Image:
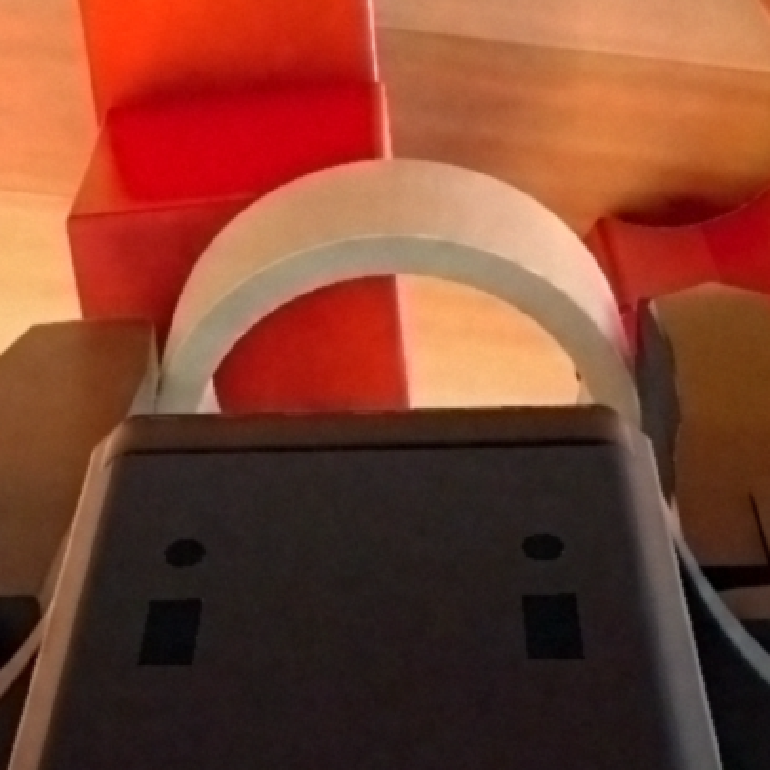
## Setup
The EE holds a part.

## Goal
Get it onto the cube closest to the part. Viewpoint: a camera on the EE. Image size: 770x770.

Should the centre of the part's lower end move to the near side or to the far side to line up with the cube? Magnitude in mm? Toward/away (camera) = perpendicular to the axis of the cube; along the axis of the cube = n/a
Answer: Far side, 1 mm
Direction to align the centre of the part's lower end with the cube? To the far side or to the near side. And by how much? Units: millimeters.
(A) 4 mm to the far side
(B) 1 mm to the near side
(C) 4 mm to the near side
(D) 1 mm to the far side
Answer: D
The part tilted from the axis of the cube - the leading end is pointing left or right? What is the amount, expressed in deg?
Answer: 0°
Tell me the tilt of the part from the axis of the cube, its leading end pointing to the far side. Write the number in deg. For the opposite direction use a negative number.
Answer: -2
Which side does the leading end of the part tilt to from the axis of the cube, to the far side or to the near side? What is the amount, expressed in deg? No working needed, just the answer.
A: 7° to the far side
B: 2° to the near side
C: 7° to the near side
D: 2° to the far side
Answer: B
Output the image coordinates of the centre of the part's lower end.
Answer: [395, 365]
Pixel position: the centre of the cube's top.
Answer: [243, 349]
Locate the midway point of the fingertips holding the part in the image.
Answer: [396, 377]
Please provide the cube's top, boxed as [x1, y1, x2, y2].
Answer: [60, 188, 417, 498]
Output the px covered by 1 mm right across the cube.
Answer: 10.8
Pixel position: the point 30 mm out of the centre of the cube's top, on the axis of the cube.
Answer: [218, 528]
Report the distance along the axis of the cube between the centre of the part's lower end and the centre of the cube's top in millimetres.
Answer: 4 mm
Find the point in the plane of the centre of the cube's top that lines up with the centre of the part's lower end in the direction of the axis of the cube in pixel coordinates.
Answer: [395, 346]
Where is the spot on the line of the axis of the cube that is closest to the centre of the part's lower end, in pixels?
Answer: [240, 368]
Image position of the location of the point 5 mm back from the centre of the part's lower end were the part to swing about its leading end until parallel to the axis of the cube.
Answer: [396, 391]
